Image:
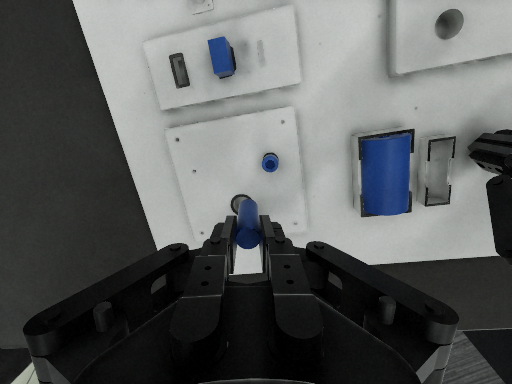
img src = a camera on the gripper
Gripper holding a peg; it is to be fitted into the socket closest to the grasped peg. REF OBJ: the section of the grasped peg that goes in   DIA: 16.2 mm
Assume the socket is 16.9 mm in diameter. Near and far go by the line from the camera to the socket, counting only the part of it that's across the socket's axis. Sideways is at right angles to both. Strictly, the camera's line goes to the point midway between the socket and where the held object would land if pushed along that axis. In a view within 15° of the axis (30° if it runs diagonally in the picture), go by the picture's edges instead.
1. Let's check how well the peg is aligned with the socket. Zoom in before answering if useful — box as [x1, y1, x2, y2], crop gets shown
[190, 160, 290, 260]
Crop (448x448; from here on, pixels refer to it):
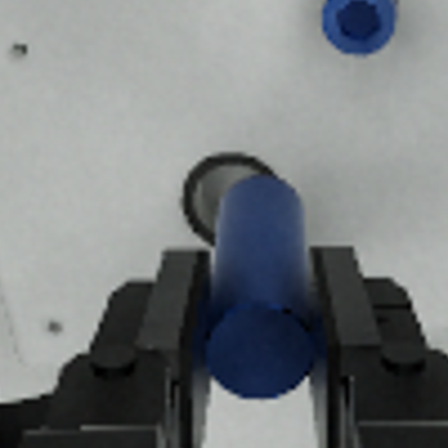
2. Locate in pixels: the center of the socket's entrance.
(234, 204)
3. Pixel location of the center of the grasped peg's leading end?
(261, 213)
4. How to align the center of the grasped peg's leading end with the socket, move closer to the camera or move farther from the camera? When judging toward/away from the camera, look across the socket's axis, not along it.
farther
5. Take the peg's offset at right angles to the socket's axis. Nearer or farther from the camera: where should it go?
farther
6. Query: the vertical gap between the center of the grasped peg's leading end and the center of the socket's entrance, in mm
15.5
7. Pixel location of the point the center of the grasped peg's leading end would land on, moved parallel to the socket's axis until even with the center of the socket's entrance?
(271, 184)
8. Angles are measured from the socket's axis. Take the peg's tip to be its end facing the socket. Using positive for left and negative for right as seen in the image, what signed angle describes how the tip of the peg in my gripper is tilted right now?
7.2°
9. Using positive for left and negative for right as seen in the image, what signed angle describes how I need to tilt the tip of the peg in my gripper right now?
-7.2°
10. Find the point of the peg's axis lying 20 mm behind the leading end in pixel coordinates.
(260, 260)
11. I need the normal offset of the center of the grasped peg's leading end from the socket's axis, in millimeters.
8.9
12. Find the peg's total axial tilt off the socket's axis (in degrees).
7.5
